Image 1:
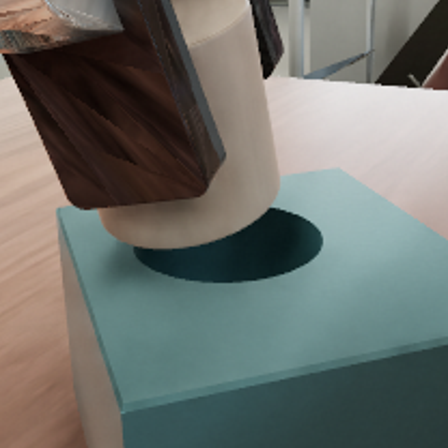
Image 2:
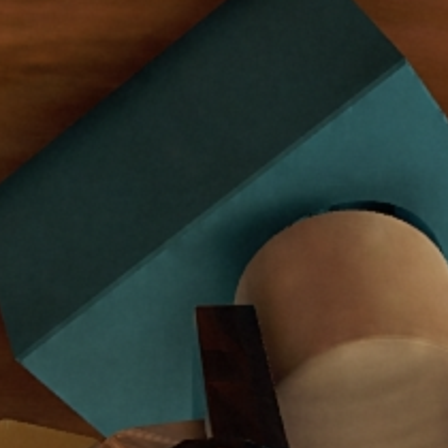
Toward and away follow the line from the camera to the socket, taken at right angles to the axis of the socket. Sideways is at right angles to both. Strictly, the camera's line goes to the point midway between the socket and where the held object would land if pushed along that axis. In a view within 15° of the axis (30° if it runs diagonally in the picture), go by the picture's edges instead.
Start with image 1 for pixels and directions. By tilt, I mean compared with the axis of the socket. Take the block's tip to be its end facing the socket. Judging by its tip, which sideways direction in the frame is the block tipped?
Right
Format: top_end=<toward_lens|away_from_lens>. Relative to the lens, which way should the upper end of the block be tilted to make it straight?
top_end=away_from_lens
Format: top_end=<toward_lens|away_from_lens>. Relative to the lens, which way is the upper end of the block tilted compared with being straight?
top_end=toward_lens
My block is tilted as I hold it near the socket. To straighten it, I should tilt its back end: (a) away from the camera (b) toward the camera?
a
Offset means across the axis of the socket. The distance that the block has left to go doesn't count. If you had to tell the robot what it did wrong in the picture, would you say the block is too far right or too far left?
I'd say it's too far left.
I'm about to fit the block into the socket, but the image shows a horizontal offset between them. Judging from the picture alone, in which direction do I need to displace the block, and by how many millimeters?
Right, 6 mm.
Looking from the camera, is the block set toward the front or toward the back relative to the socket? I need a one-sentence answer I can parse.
It is set toward the front.
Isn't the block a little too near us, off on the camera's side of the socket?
Yes
